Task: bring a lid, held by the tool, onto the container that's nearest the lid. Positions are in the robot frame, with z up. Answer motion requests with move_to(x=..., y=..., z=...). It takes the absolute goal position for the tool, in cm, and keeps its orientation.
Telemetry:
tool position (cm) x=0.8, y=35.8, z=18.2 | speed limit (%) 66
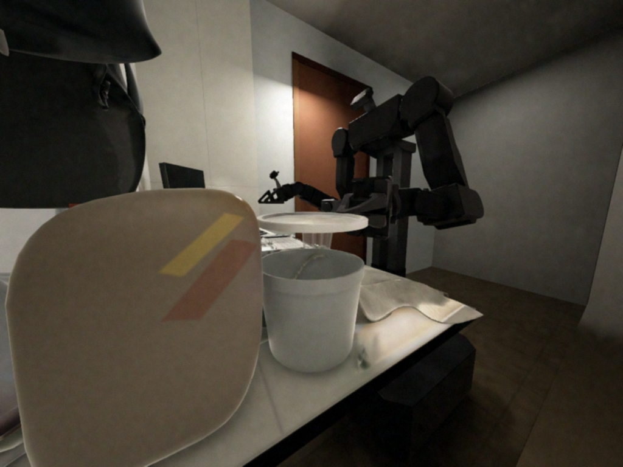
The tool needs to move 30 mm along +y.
move_to(x=0.8, y=38.8, z=18.2)
